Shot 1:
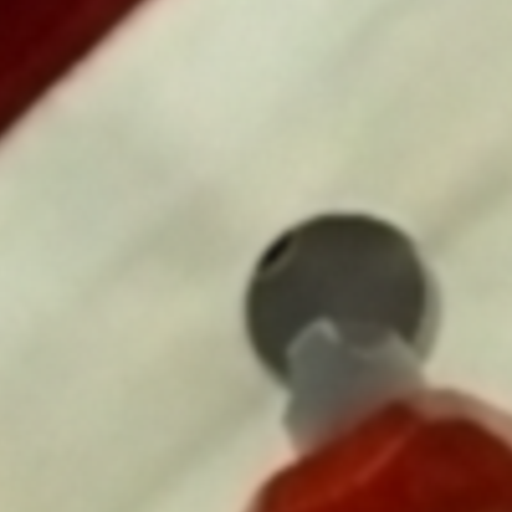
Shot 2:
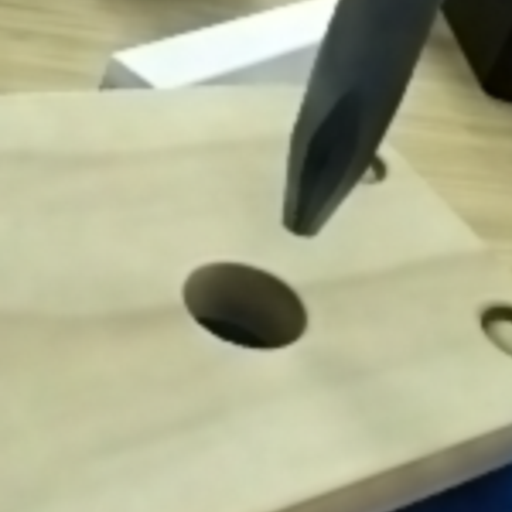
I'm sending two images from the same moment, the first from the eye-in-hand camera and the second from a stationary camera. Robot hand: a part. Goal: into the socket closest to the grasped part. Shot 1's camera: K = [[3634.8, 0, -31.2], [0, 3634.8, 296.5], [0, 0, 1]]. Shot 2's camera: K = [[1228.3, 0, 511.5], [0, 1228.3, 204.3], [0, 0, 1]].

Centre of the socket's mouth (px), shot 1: (344, 309)
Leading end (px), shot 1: (330, 344)
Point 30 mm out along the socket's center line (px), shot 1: (390, 360)
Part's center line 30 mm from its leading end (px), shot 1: (385, 471)
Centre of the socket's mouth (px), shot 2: (246, 303)
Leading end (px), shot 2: (298, 230)
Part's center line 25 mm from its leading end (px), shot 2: (377, 31)
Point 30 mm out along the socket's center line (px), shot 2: (337, 93)
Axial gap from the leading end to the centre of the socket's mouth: 11 mm
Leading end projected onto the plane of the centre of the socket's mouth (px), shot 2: (265, 303)
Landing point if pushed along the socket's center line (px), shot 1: (315, 326)

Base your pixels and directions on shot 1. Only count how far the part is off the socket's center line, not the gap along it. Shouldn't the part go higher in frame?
Yes

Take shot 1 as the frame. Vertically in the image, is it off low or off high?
Low

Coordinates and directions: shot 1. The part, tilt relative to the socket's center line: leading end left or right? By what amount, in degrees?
Left, 1°

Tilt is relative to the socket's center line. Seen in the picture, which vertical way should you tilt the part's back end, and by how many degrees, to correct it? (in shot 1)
Up, 9°

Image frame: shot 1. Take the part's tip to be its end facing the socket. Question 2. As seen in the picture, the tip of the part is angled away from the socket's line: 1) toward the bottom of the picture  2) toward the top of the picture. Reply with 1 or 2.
2

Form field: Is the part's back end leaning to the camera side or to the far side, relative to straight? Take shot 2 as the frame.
The back end leans 9° to the far side.

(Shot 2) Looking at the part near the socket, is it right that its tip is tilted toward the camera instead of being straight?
Yes
